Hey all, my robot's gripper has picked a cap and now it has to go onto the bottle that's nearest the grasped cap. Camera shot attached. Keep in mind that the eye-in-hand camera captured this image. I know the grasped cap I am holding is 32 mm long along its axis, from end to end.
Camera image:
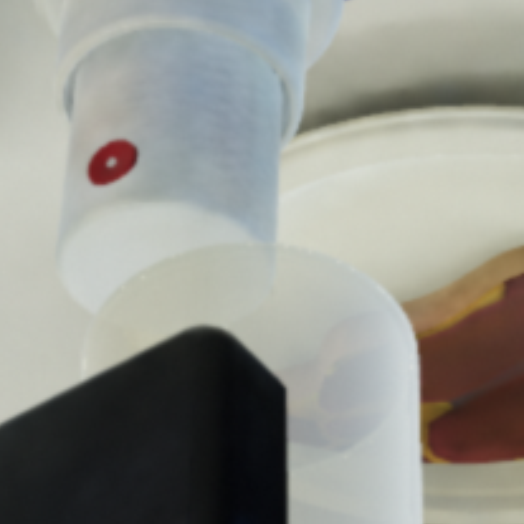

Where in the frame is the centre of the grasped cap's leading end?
(249,366)
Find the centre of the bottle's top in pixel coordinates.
(164,273)
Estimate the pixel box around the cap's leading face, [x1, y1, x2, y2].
[81, 239, 418, 479]
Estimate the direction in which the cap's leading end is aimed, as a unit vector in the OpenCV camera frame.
[0.00, -0.68, 0.74]
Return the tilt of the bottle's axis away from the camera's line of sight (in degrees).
52°
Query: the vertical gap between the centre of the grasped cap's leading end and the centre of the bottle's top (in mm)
12 mm
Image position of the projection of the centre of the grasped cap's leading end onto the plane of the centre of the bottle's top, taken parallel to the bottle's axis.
(257,241)
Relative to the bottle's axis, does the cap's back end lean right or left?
Right
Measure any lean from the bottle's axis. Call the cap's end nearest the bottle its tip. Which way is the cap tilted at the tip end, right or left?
Left
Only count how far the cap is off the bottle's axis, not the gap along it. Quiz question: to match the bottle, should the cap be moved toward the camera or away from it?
Away from it
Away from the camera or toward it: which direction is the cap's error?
Toward the camera.
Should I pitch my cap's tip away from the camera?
No.
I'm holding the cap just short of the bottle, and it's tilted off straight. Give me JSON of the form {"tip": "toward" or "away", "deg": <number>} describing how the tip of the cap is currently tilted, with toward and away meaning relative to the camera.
{"tip": "away", "deg": 10}
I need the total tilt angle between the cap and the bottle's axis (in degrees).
10°
